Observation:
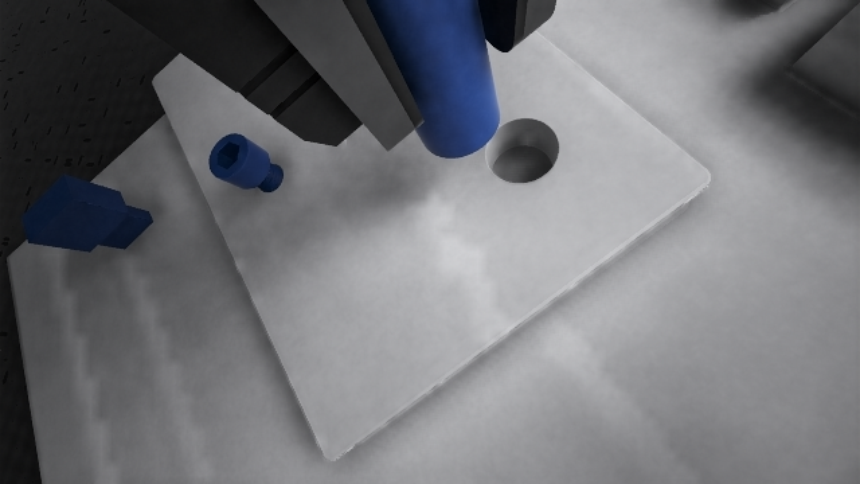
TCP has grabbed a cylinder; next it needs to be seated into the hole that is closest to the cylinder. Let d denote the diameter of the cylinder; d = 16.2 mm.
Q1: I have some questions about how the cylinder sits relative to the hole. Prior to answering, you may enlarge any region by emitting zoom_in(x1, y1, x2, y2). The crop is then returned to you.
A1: zoom_in(370, 30, 650, 310)
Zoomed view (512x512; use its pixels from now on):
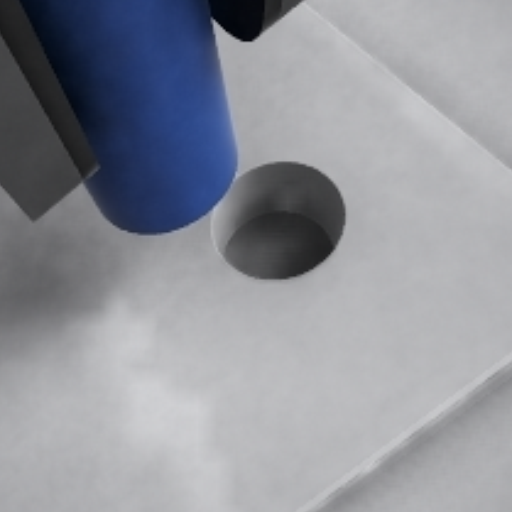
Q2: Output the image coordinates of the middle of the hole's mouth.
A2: [276, 219]
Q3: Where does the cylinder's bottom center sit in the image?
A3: [163, 171]
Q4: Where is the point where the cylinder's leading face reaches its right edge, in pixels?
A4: [238, 149]
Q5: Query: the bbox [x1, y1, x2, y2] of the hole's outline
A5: [212, 162, 344, 278]
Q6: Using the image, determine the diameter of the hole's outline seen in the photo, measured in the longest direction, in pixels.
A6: 133 px
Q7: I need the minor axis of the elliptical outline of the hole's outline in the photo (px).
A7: 114 px
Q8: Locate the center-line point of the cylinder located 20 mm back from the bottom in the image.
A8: [100, 10]
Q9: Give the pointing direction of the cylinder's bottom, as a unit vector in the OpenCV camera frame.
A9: [0.33, 0.30, 0.90]
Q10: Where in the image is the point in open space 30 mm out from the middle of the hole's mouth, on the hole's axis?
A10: [273, 49]
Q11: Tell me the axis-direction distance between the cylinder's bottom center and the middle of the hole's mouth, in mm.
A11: 18.0 mm
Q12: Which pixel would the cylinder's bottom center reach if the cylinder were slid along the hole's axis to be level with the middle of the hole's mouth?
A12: [188, 244]
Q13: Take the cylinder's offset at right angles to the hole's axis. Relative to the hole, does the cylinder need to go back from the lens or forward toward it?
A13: Back from the lens, 0.7 mm.
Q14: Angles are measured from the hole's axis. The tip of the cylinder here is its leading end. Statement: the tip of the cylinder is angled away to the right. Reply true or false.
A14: true
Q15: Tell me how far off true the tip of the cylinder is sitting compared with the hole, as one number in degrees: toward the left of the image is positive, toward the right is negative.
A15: -3°
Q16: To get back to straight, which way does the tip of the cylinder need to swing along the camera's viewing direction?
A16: Away from the camera
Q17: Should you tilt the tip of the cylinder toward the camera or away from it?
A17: away
